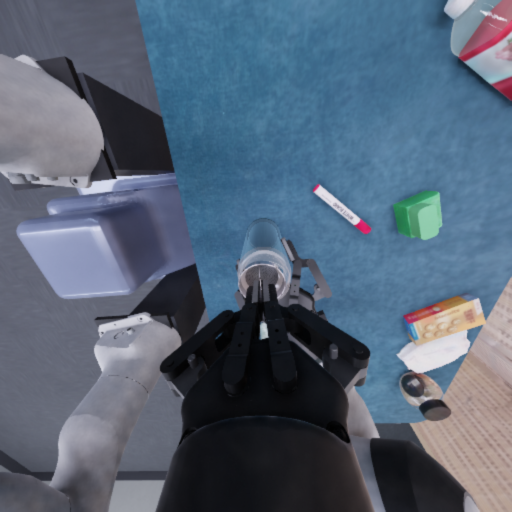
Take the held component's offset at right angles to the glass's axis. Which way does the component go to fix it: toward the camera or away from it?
Away from the camera, 12.0 mm.
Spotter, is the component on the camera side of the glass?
Yes
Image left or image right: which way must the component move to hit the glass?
Image right
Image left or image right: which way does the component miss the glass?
Image left
